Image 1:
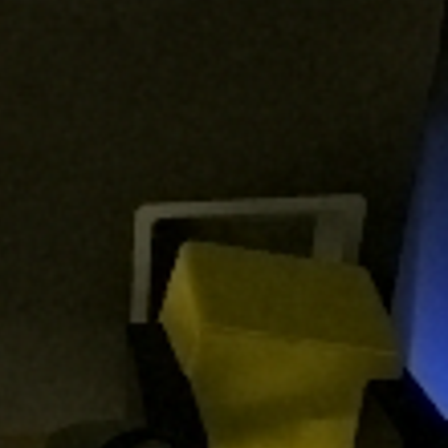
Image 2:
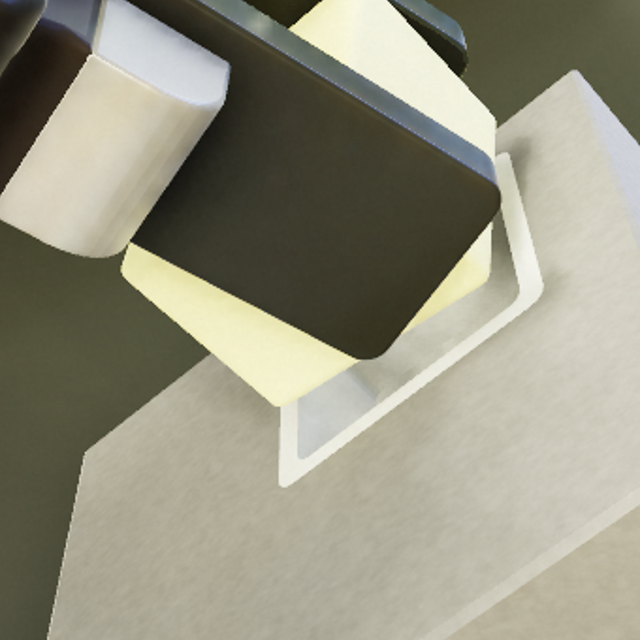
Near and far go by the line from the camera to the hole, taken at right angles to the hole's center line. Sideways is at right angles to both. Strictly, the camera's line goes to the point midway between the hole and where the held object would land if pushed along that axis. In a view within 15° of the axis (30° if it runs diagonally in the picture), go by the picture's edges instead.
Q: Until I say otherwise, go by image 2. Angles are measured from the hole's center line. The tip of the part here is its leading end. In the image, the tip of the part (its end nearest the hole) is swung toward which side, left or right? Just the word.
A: right
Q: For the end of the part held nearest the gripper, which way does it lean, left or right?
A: left
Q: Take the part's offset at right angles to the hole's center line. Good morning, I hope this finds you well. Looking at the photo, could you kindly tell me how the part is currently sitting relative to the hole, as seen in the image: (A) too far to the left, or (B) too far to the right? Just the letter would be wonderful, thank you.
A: B
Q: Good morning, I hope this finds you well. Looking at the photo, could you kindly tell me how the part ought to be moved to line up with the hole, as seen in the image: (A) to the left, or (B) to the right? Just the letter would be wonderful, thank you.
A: A
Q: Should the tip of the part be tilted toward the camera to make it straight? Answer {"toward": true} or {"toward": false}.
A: {"toward": true}
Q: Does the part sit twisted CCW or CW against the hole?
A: It sits twisted 11° CW.
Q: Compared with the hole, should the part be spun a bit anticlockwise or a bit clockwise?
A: anticlockwise
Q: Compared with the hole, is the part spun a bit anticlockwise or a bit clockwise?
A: clockwise
